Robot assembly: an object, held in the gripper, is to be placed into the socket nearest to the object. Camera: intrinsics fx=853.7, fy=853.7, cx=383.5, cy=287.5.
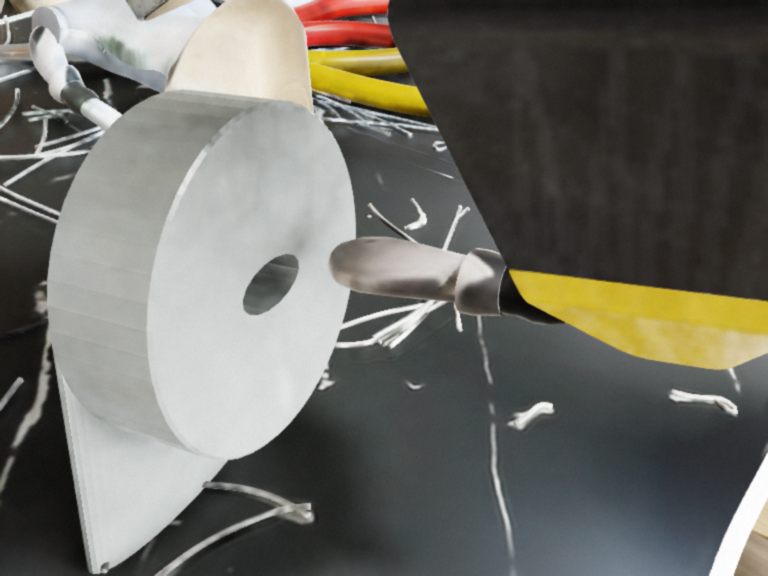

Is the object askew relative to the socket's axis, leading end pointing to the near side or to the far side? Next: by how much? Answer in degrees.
Far side, 0.2 deg
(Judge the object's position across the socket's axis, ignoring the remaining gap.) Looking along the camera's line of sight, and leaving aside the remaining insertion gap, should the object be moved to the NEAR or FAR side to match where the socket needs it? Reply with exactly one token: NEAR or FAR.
NEAR
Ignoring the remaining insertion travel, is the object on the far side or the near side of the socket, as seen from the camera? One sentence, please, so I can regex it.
It is on the far side.
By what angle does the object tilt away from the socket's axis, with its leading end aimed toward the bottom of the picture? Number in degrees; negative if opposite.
1.1
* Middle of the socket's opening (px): [272, 284]
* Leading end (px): [333, 257]
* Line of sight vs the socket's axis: 58.7 deg
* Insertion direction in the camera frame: [-0.89, -0.19, 0.41]
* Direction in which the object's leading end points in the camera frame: [-0.90, -0.17, 0.41]
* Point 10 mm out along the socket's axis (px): [318, 294]
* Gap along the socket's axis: 7.9 mm
